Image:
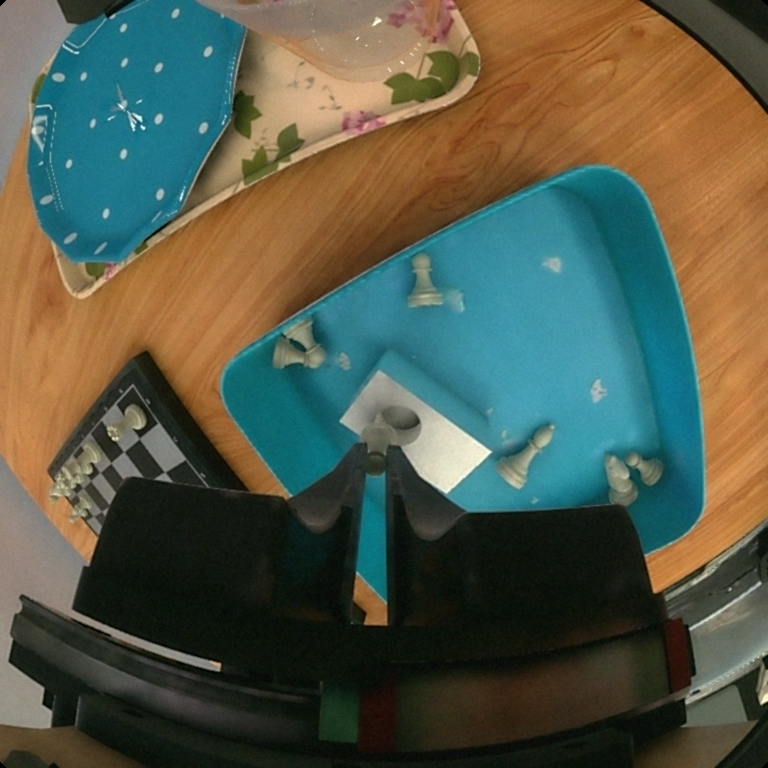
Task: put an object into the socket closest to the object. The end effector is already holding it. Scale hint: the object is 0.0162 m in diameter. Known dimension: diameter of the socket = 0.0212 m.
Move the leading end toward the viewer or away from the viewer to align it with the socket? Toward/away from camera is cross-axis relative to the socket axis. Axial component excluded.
toward
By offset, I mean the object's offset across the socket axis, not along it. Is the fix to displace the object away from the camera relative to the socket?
No
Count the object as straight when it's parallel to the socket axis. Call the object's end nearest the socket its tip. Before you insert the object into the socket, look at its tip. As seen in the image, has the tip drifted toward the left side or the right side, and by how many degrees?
The left side, 7 degrees
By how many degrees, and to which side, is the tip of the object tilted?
7° to the left
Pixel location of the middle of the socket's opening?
[398, 425]
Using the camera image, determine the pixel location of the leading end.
[378, 438]
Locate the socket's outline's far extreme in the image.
[391, 444]
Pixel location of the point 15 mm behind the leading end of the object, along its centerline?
[376, 458]
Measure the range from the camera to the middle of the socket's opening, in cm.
16.6 cm
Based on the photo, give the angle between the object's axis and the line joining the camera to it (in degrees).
33
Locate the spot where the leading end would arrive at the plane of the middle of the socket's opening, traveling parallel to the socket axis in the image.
[382, 429]
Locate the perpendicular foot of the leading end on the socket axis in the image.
[395, 434]
